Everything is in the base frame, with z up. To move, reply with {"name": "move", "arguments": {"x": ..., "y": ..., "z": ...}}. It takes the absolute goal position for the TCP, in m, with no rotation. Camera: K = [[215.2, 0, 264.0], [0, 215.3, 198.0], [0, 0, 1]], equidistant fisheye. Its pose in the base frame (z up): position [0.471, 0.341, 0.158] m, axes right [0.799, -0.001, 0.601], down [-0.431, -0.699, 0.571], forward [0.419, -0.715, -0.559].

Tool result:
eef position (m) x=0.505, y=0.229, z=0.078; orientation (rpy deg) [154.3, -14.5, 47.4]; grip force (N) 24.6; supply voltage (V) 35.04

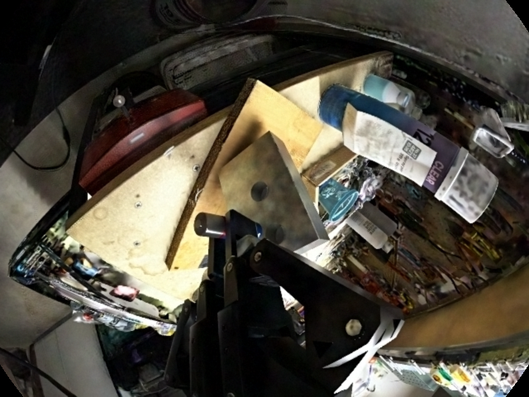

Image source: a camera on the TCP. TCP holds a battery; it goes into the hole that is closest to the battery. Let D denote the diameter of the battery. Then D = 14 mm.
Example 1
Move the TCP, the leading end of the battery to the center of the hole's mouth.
{"name": "move", "arguments": {"x": 0.520, "y": 0.217, "z": 0.082}}
